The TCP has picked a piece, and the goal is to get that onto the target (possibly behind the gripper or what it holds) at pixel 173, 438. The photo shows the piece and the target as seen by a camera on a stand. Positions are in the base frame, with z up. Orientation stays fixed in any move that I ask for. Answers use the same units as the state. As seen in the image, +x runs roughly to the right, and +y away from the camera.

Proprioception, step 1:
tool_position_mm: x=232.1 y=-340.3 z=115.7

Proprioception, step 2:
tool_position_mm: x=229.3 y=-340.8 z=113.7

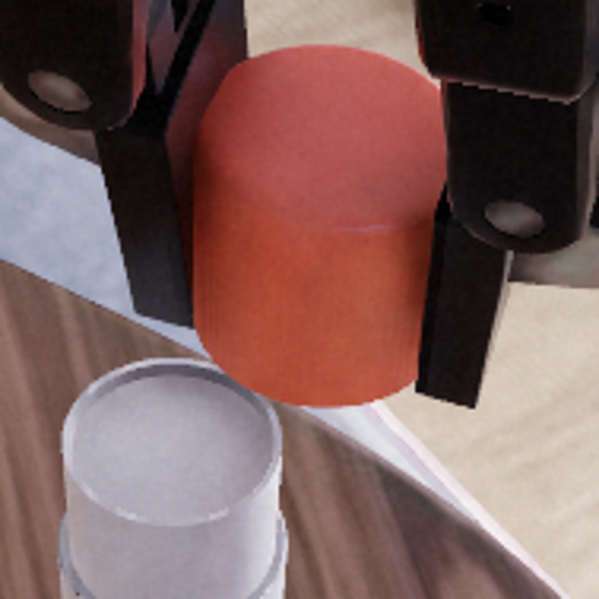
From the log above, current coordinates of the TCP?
x=229.3 y=-340.8 z=113.7
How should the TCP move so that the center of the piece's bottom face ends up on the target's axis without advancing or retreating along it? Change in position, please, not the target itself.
x=-15.2 y=-4.3 z=0.0
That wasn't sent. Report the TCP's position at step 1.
x=232.1 y=-340.3 z=115.7
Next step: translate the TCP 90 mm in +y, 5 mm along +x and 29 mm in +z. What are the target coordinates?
x=234.3 y=-250.8 z=142.7
